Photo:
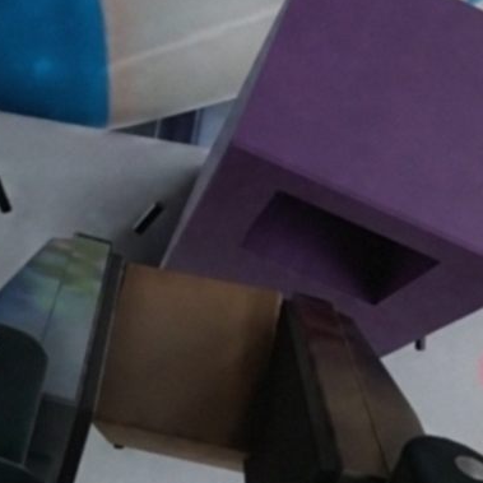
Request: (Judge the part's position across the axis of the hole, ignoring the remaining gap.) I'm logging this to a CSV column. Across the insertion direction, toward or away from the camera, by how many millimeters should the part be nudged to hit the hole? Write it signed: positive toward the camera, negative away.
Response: 6.2

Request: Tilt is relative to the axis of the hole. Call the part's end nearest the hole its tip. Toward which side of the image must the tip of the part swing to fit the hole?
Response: Right

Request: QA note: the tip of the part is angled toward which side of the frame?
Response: Left

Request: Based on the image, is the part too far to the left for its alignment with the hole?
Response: Yes

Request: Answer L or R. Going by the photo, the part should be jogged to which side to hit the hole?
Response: R

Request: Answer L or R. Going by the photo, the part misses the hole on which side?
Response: L
